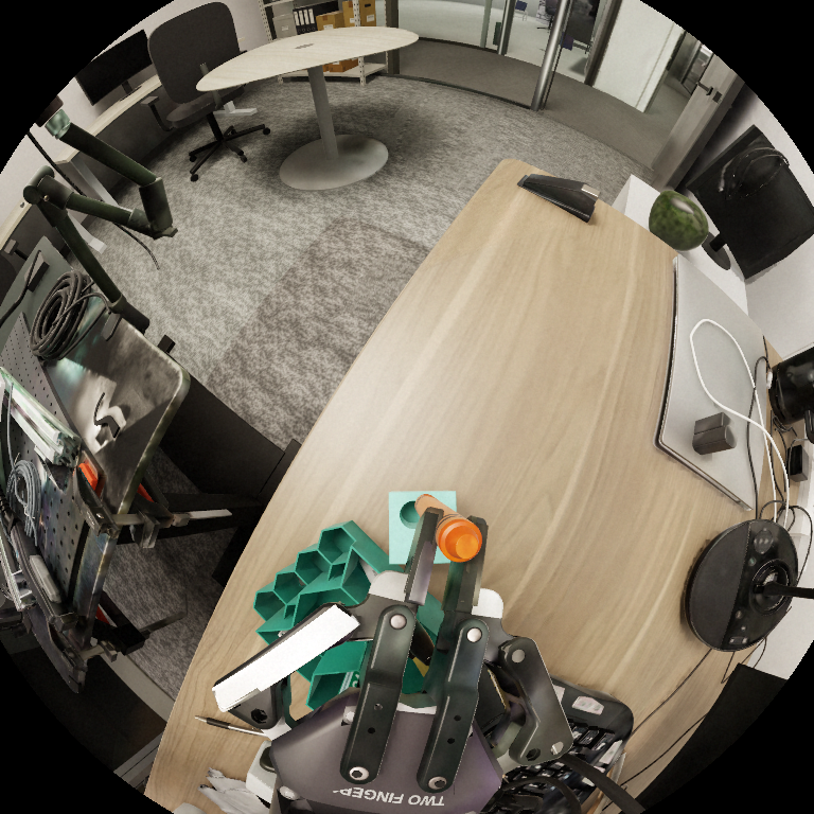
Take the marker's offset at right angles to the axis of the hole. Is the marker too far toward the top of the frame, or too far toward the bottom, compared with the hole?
Too far toward the top
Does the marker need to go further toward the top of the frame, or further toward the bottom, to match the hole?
Further toward the bottom
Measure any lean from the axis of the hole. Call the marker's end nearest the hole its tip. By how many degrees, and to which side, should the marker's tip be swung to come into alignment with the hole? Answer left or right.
3 degrees, right
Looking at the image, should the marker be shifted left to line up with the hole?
Yes
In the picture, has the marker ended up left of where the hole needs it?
No
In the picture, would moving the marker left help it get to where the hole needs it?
Yes
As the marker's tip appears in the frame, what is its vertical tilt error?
Tip tilted up
